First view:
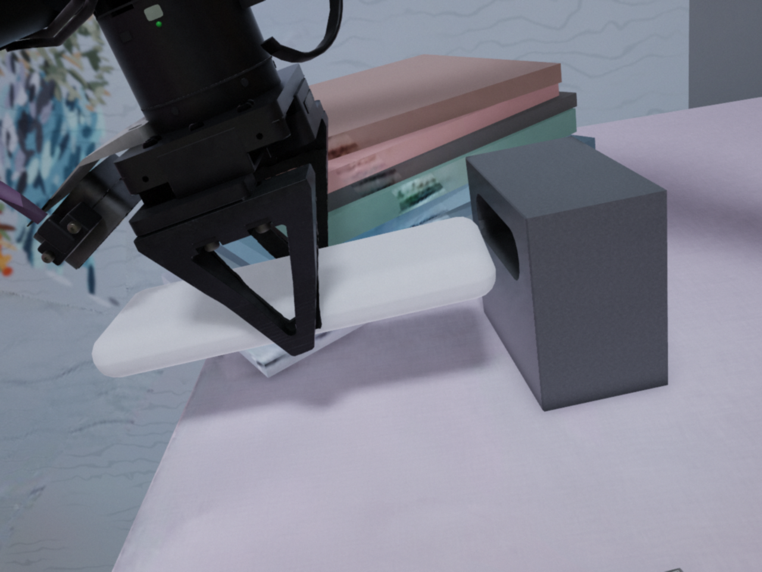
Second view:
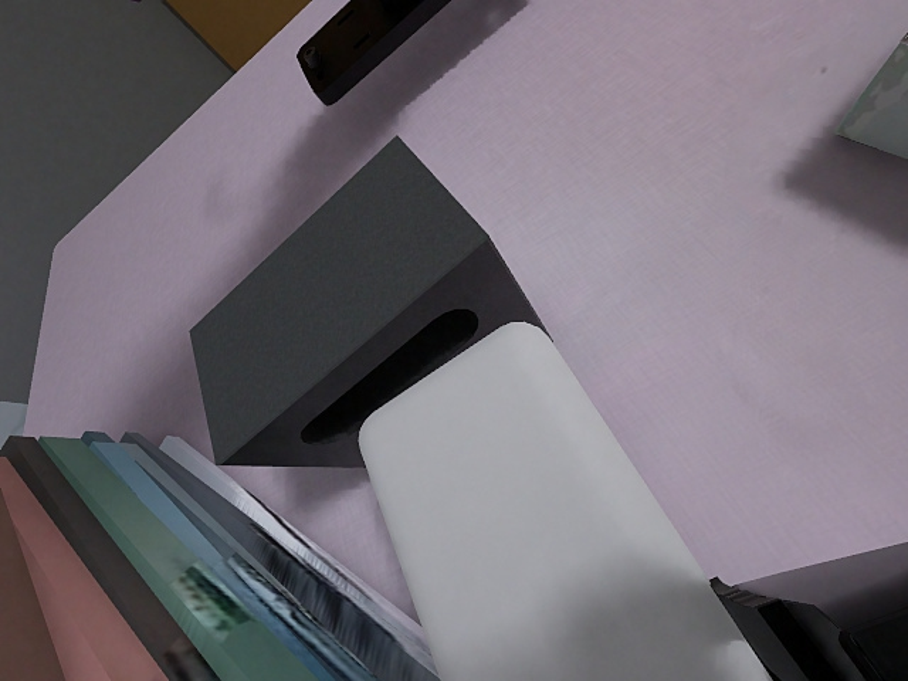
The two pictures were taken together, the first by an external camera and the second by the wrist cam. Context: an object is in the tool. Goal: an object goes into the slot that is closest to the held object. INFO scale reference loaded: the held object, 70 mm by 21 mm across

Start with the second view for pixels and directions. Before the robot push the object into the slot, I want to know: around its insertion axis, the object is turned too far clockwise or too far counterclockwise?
Too far counterclockwise
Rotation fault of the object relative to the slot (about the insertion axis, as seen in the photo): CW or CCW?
CCW
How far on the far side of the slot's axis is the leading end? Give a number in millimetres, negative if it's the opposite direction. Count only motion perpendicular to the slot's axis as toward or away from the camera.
-5.2
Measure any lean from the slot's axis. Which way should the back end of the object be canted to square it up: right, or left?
It should be canted right.
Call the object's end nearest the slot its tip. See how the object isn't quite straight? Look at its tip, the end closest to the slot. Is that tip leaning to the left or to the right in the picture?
Right
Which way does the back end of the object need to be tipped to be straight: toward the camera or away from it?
The back end needs to be tipped toward the camera.
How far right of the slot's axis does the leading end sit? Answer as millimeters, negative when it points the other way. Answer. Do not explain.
15.2
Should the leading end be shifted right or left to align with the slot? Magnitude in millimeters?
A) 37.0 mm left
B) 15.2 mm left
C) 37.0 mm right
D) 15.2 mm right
B
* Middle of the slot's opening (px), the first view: [496, 234]
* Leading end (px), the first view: [487, 249]
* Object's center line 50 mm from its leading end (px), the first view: [380, 274]
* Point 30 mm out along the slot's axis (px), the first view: [434, 246]
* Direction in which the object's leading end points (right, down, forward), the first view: [0.97, -0.22, -0.08]
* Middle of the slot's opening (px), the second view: [390, 381]
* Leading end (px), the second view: [438, 372]
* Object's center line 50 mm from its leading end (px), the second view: [515, 529]
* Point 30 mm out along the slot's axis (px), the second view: [431, 459]
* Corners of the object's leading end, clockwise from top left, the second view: [360, 416], [509, 316], [519, 325], [380, 417]
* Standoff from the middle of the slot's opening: 8.4 mm
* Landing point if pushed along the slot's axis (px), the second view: [426, 352]
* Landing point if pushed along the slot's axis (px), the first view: [505, 246]
